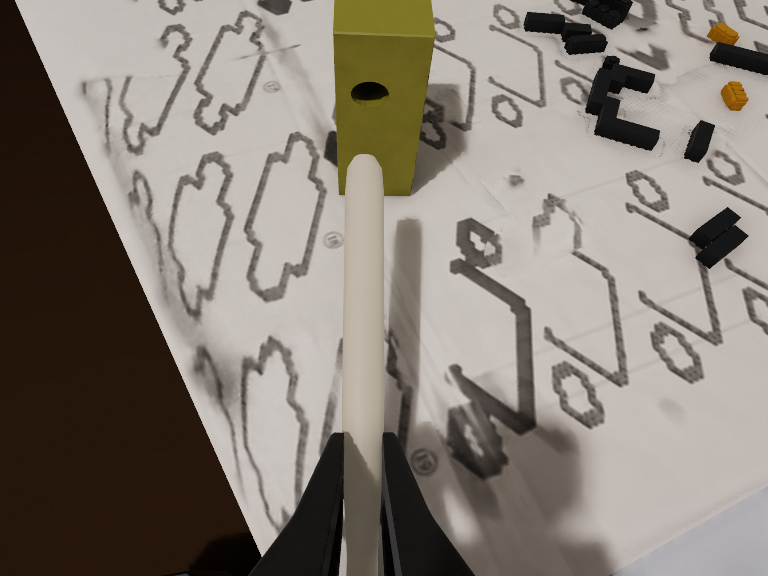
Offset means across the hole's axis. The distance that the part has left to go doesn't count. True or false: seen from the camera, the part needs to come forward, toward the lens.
False
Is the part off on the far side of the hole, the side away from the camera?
No
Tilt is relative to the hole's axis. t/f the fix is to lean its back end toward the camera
true
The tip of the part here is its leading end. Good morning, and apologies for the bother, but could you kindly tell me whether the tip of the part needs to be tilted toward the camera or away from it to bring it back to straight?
Away
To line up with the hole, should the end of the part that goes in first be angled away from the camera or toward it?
away
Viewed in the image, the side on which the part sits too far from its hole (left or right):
Left
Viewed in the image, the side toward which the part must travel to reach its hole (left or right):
Right
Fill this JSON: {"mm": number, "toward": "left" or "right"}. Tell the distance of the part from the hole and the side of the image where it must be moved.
{"mm": 2.0, "toward": "right"}
